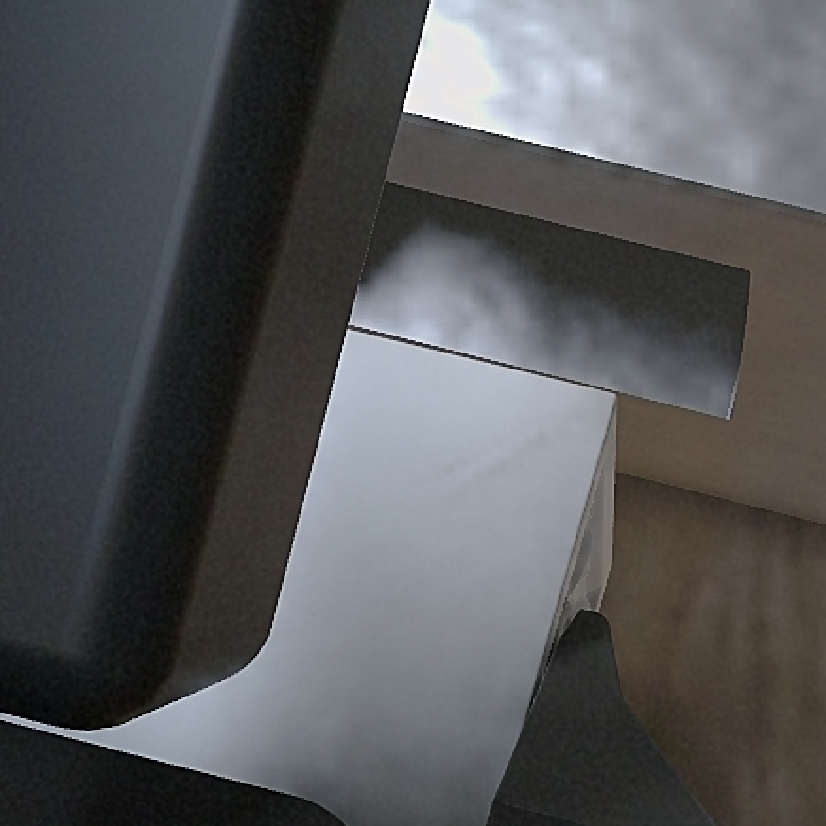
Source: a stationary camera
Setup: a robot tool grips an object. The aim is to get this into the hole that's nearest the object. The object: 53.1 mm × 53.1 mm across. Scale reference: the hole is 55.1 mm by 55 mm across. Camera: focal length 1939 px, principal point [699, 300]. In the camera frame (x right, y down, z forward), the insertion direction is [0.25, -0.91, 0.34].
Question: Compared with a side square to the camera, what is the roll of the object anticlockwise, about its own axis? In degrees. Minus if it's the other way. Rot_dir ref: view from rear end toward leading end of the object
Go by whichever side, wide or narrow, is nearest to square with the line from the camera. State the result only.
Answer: 12

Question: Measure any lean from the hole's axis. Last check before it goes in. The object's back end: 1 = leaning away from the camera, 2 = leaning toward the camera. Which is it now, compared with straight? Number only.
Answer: 2

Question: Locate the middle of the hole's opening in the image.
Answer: [516, 298]

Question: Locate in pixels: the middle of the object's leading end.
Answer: [393, 431]

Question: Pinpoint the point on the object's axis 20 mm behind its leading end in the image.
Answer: [339, 592]

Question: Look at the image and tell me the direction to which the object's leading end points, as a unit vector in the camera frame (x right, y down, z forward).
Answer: [0.23, -0.87, 0.44]

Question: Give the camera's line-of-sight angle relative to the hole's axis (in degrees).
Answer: 72

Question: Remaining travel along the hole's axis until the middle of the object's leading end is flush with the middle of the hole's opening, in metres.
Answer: 0.0193 m

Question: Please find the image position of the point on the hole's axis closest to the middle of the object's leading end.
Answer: [470, 450]

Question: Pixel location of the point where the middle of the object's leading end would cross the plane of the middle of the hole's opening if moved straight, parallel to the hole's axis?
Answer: [442, 279]
